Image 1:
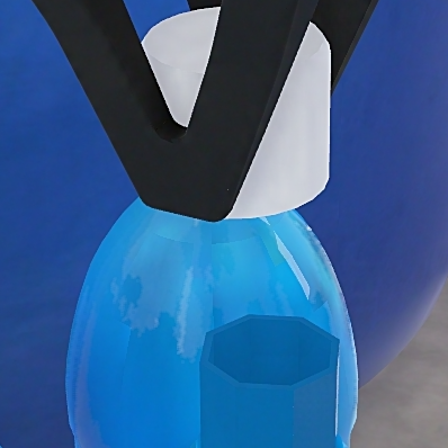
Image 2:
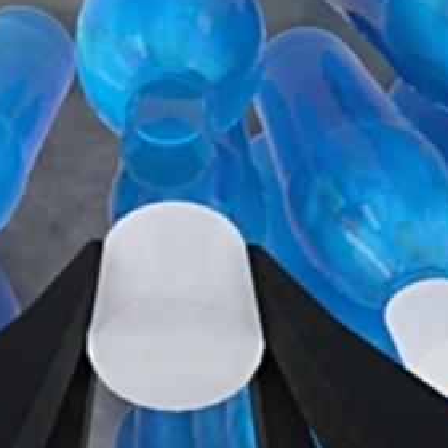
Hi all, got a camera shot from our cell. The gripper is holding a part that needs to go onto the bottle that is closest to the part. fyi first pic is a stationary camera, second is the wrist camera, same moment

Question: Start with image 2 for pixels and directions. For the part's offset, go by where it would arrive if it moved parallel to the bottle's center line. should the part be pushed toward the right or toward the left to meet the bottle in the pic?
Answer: toward the left
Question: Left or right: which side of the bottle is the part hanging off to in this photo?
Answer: right
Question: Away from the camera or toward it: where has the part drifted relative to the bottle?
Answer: Away from it
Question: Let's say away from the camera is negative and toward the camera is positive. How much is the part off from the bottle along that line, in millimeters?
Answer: -6 mm
